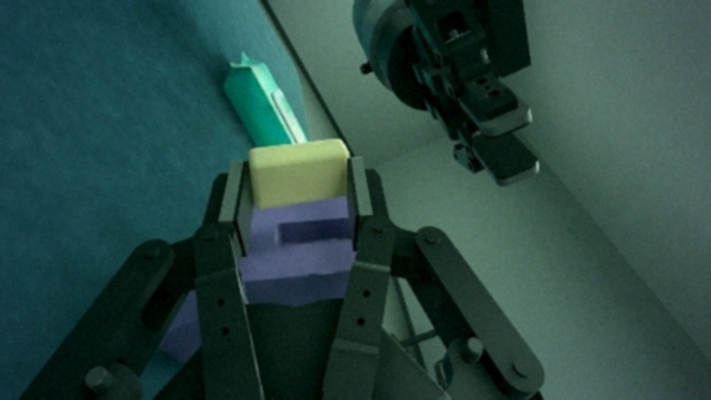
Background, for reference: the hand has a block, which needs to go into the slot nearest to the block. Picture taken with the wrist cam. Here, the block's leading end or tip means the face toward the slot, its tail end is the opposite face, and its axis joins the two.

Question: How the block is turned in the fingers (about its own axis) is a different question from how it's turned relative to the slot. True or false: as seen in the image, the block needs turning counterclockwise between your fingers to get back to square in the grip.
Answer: False

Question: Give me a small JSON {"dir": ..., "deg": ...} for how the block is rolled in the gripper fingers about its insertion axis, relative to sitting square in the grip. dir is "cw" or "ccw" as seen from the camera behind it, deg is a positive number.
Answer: {"dir": "ccw", "deg": 11}

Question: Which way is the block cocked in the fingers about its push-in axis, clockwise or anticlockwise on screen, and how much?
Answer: anticlockwise, 11°

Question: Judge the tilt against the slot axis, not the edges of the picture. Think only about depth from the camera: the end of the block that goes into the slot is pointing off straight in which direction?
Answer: Toward the camera

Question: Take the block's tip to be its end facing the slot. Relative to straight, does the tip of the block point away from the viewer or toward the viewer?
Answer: toward

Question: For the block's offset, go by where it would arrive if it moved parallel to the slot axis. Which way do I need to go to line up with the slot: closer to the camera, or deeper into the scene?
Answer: Deeper into the scene.

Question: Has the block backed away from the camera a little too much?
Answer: No

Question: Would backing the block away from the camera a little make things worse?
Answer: No

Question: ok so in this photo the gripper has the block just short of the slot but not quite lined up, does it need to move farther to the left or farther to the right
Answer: farther to the right

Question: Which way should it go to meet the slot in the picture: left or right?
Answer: Right

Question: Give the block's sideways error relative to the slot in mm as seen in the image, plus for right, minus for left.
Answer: -7 mm

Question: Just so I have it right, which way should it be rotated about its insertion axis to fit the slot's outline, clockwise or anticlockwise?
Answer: Clockwise
